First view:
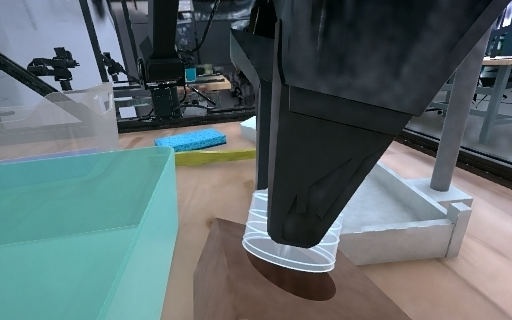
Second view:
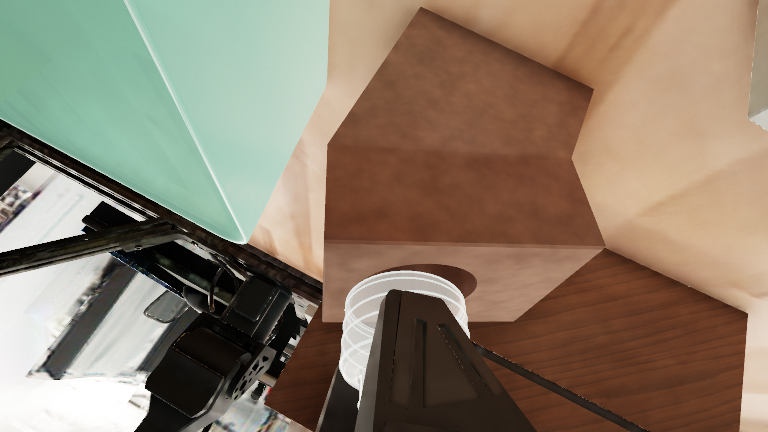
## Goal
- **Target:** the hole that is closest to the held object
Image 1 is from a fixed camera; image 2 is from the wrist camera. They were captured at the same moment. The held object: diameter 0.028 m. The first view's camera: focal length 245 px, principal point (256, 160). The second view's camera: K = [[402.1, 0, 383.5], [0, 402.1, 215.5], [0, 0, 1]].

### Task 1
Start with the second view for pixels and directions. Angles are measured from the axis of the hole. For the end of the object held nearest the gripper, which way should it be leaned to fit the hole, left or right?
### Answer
right
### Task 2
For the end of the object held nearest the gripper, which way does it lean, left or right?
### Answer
left
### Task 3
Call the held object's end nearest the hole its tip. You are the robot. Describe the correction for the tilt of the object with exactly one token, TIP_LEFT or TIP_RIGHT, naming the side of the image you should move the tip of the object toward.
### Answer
TIP_LEFT
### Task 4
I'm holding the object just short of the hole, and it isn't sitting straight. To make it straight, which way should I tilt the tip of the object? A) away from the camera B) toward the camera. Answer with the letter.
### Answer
B
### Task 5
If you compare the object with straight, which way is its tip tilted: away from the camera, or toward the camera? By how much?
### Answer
Away from the camera, 13 degrees
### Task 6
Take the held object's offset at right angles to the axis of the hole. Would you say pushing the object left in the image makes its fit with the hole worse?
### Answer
Yes
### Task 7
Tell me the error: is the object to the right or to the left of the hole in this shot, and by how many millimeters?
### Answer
To the left, 2.9 millimeters
